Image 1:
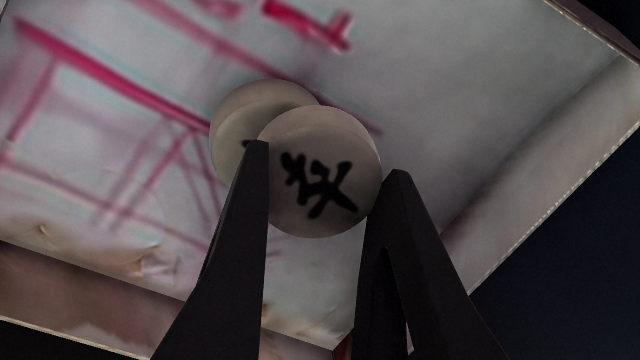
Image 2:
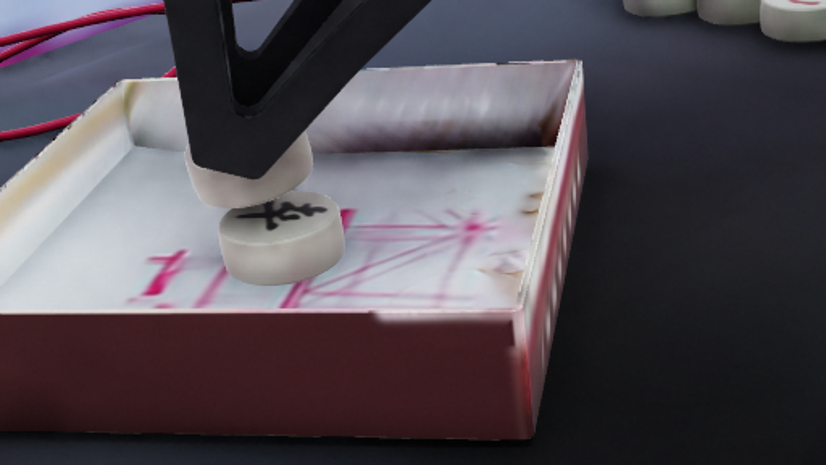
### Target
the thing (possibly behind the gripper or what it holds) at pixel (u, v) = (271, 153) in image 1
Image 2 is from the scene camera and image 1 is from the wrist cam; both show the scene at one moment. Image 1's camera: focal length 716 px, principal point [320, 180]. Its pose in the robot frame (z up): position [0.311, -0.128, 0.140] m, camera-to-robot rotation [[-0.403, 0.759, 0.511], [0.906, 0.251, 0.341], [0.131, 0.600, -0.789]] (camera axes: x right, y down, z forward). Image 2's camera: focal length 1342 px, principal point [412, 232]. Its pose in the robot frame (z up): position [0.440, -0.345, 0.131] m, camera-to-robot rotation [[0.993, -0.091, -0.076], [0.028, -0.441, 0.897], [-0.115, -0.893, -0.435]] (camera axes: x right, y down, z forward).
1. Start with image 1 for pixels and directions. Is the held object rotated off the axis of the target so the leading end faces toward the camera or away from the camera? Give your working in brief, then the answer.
If it were straight, the held object would be seen about 36° from end-on
It's seen about 29° from end-on
Its tail end leans 36 - 29 = 7° toward the camera, so its leading end points away from the camera
Answer: Away
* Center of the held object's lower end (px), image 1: [312, 160]
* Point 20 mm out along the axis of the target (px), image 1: [279, 212]
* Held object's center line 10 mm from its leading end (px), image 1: [318, 184]
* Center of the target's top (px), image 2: [278, 215]
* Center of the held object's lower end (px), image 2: [255, 179]
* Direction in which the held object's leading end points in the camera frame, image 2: [0.21, 0.85, 0.49]
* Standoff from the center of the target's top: 5.9 mm
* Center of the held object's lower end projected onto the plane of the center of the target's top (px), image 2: [260, 203]
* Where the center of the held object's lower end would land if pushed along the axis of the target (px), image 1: [309, 145]
